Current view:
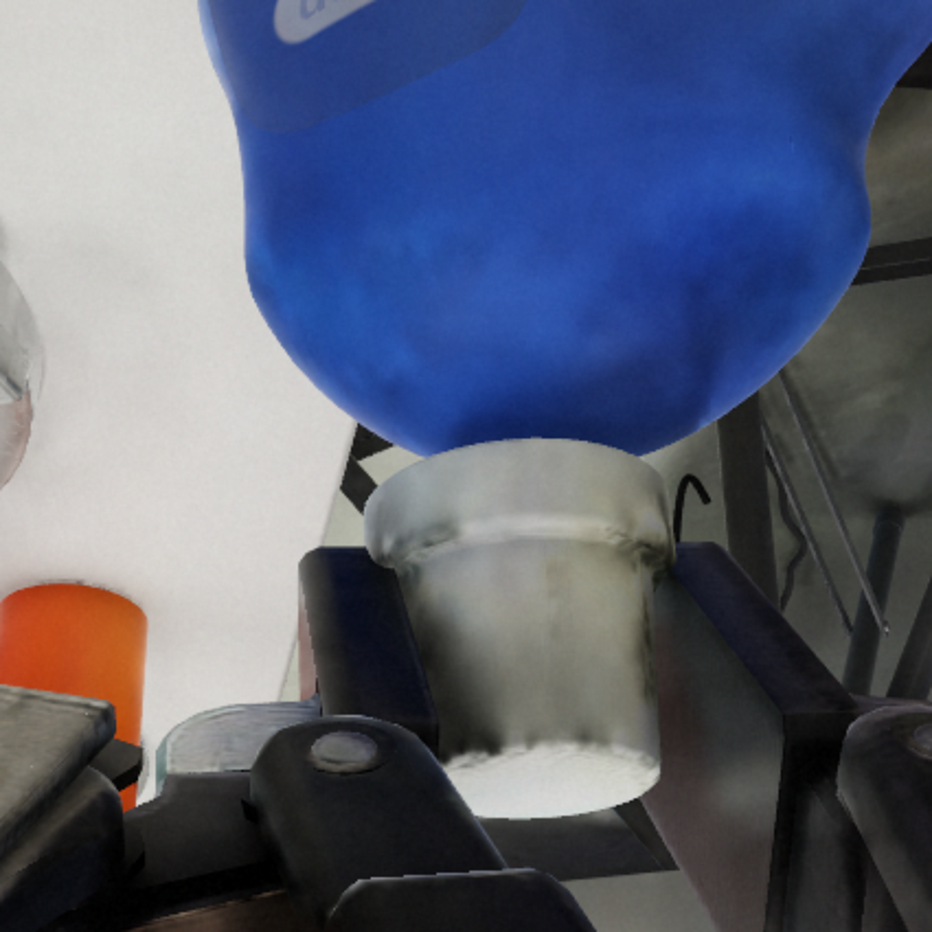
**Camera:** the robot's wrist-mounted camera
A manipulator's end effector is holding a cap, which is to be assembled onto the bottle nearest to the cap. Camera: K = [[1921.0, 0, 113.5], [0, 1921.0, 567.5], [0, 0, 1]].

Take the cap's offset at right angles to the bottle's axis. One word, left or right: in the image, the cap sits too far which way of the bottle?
left
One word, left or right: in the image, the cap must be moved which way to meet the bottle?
right
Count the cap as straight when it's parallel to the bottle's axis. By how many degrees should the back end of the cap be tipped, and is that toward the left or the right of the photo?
2°, toward the left.
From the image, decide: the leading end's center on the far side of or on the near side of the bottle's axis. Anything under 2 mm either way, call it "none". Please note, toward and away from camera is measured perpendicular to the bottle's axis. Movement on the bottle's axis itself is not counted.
Far side
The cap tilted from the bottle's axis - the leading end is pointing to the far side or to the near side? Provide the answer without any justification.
Near side
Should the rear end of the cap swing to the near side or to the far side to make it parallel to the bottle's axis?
Near side
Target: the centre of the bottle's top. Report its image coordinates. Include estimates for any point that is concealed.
(578, 433)
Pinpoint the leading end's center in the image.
(513, 505)
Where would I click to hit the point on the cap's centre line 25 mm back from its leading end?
(536, 788)
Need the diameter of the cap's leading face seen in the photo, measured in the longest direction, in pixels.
306 px
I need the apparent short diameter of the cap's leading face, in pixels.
127 px
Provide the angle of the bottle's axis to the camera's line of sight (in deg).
58 deg
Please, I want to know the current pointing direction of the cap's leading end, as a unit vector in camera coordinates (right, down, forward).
[0.01, -0.91, 0.40]
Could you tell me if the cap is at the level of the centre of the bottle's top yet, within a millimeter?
No
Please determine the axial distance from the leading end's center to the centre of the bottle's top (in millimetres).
5 mm
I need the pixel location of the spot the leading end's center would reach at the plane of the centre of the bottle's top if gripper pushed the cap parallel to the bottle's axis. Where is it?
(511, 458)
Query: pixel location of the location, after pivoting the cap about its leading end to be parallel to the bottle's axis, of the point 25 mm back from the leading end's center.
(522, 779)
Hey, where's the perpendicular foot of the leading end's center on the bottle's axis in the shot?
(580, 481)
